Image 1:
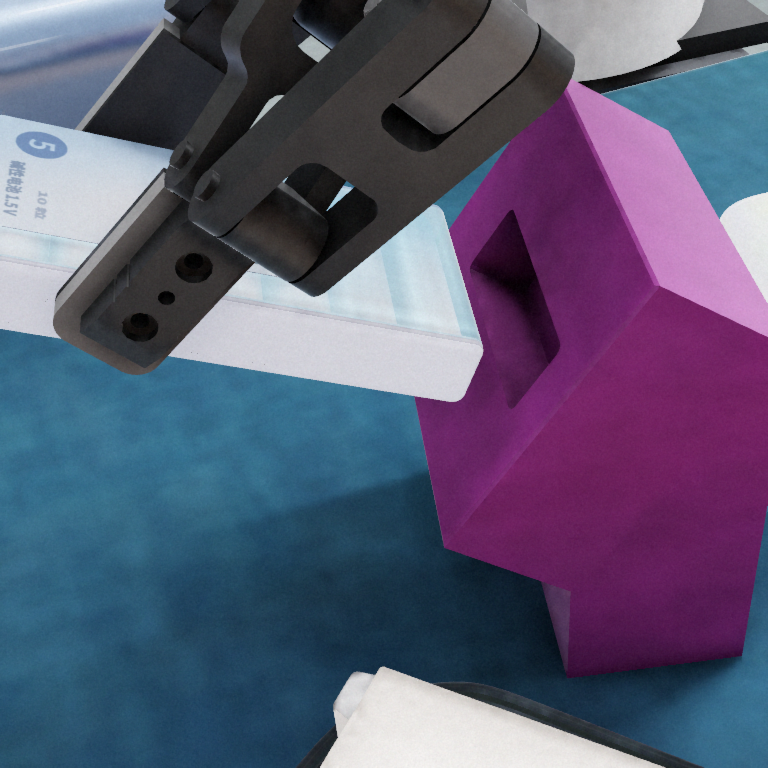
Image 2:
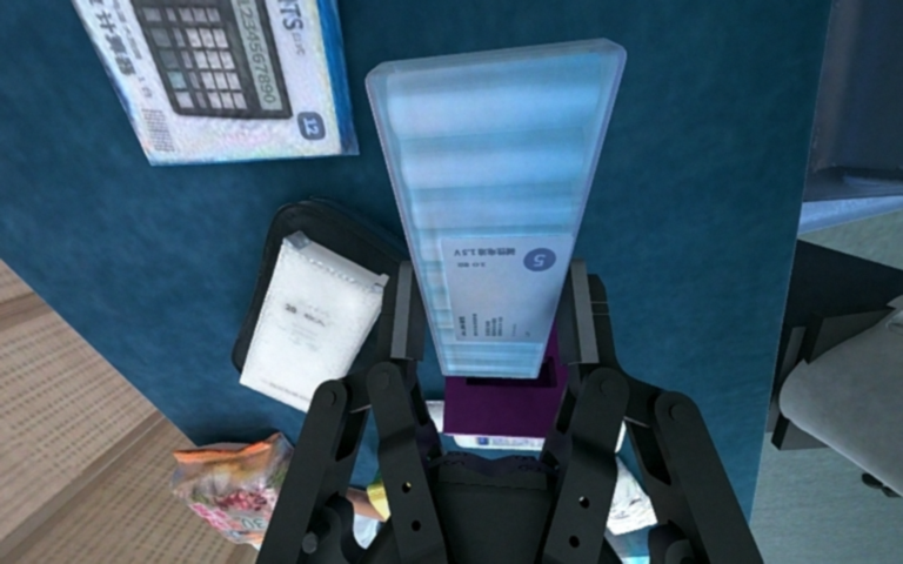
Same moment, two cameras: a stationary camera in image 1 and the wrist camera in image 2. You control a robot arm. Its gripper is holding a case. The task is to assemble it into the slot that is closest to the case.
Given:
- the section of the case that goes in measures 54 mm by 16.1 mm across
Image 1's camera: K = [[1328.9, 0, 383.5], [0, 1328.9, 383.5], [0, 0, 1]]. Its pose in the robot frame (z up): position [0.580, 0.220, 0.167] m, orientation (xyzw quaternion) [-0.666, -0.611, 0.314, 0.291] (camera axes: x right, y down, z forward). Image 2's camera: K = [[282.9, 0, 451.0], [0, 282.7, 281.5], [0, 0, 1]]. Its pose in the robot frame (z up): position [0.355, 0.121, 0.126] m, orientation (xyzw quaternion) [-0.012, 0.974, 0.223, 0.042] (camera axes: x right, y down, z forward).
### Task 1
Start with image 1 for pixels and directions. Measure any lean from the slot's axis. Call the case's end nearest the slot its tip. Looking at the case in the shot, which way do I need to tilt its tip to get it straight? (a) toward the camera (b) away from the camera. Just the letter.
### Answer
b
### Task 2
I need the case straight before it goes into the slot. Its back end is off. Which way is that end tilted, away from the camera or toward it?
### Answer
Away from the camera.
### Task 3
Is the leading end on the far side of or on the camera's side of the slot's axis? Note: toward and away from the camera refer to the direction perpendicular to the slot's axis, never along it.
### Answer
Camera's side
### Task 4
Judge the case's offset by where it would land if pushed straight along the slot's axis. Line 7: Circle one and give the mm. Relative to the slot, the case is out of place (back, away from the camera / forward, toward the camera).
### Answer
Forward, toward the camera, 13.3 mm
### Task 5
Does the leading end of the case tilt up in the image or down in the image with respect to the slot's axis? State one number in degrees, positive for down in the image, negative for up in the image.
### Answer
-12
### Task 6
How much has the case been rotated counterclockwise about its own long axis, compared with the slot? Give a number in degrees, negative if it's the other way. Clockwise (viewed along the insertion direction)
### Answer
-1
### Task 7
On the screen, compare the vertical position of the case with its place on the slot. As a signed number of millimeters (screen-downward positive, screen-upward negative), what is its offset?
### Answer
+4.5 mm
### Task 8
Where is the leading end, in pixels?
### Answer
(453, 300)
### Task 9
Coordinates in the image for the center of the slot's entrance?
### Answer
(511, 303)
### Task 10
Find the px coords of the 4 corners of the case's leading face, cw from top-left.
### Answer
(445, 205), (488, 349), (462, 406), (423, 258)
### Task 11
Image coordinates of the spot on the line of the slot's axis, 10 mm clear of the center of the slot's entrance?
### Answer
(475, 288)
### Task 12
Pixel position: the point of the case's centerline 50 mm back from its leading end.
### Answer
(231, 256)
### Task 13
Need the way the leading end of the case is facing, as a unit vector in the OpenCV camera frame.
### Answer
[0.94, 0.16, 0.29]
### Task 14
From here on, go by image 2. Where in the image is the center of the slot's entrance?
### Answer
(509, 370)
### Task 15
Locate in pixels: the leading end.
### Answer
(488, 365)
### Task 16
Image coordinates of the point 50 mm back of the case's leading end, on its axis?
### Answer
(488, 315)
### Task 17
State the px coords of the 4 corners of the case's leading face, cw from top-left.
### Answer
(445, 352), (534, 354), (537, 379), (442, 376)
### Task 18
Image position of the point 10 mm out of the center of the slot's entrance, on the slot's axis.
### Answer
(511, 366)
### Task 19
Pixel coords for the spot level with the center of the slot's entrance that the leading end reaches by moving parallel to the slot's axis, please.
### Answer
(488, 373)
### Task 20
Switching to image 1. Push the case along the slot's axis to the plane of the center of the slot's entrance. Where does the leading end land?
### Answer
(527, 332)
